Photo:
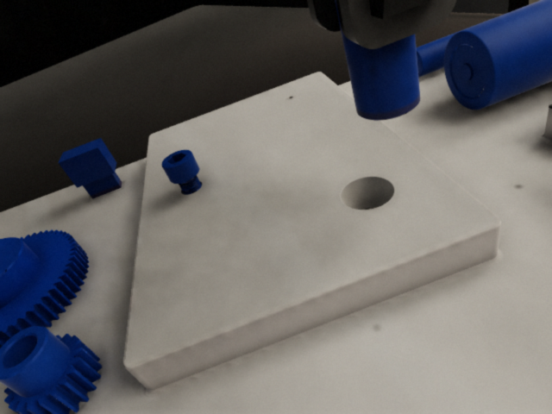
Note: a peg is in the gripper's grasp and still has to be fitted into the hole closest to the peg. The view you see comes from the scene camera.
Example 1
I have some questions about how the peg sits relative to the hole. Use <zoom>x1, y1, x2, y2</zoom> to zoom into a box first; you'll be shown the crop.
<zoom>300, 30, 540, 270</zoom>
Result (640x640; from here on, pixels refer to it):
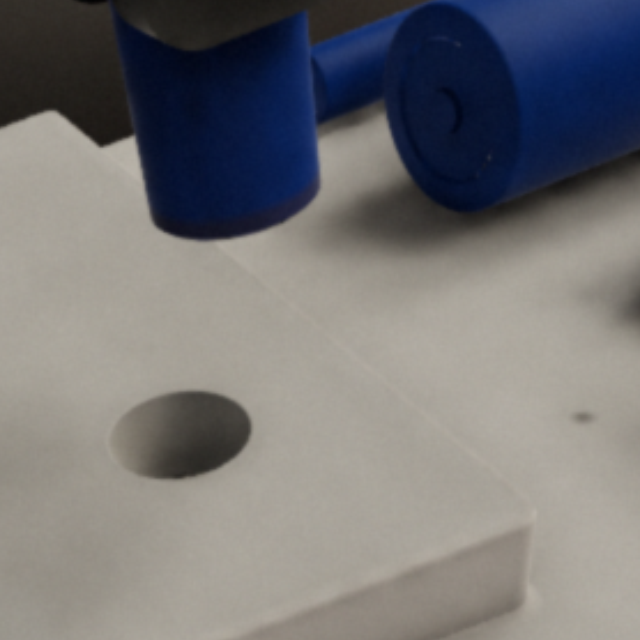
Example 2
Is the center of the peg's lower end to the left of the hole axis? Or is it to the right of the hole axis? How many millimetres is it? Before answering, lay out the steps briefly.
Leading end at [233, 201], hole at [177, 432]
Gap along the axis ≈ 30.1 mm
Pushed straight in, it lands at [258, 437]
Its miss has a component of 79.6 px to the right
Scale that way ≈ 8.72 px/mm
Offset = 79.6 / 8.72 = 9.1 mm
Answer: Right, 9.1 mm
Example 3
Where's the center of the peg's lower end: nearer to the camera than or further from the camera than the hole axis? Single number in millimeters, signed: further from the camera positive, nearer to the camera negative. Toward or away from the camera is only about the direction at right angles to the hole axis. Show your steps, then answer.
Leading end at [233, 201], hole at [177, 432]
Gap along the axis ≈ 30.1 mm
Pushed straight in, it lands at [258, 437]
Its miss has a component of 16.0 px nearer to the camera
Scale that way ≈ 5.23 px/mm
Offset = 16.0 / 5.23 = 3.1 mm
Answer: -3.1
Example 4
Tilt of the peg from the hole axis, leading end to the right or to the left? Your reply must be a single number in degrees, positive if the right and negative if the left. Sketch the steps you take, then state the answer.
Leading end at [233, 201]
10 mm back along its center line: [220, 103]
If it were straight, that would be at [223, 103]
The difference has a component of 3.3 px to the left
At about 11.38 px/mm, that's 3.3 / 11.38 = 0.3 mm
Its upper end leans asin(0.3 / 10) = 2° that way, so its leading end points to the right
Answer: +2
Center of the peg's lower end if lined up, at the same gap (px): [139, 206]
